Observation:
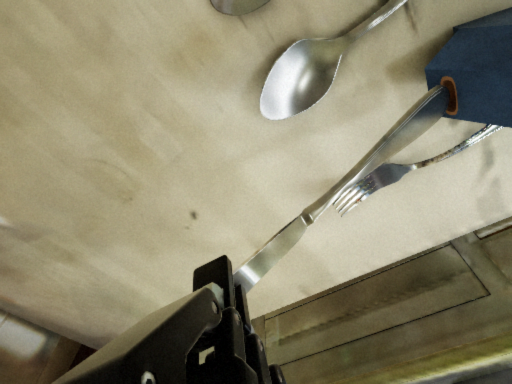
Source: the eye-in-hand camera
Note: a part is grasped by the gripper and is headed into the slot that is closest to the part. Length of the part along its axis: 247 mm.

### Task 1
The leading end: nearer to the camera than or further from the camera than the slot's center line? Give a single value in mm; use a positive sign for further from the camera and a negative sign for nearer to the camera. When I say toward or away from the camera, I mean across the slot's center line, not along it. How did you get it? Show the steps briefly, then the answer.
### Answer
Leading end at [447, 94], slot at [449, 96]
Gap along the axis ≈ 4.0 mm
Pushed straight in, it lands at [450, 89]
Its miss has a component of 6.8 px nearer to the camera
Scale that way ≈ 1.27 px/mm
Offset = 6.8 / 1.27 = 5.4 mm
Answer: -5.4
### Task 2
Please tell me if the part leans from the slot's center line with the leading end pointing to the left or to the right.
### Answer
right
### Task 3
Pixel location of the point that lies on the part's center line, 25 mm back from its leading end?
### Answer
[418, 119]
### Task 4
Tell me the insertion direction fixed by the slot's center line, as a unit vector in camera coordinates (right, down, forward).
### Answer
[0.67, -0.73, 0.12]
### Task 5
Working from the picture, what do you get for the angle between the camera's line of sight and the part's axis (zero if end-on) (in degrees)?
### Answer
48
